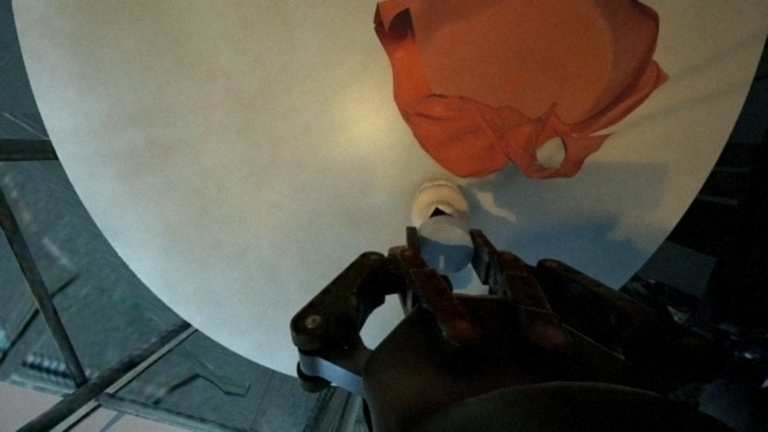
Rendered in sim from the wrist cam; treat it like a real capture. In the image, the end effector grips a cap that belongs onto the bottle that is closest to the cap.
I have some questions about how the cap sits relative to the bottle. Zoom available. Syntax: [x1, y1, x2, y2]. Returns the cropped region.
[360, 190, 470, 300]
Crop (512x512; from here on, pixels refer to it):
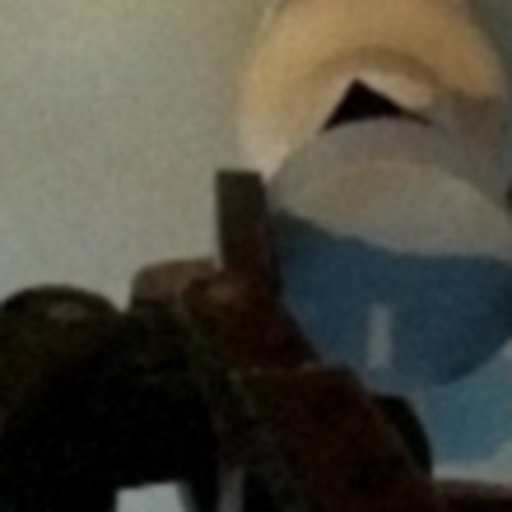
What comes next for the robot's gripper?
Tilt the cap's back end 8.4° nearer to the camera, pivoting on its leading end. Move the cap 2.4 mm nearer to the camera. Then slide it straight on.
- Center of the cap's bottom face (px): [381, 232]
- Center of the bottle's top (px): [372, 153]
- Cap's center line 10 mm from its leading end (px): [385, 265]
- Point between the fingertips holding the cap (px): [376, 231]
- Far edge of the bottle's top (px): [380, 231]
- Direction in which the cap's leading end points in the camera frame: [0.16, -0.41, 0.90]
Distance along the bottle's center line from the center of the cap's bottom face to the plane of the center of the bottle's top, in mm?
Hard to tell at this size: probably 29 to 51 mm. A closer look would settle it.
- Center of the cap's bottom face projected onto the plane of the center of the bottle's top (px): [375, 165]
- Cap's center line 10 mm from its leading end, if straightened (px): [384, 257]
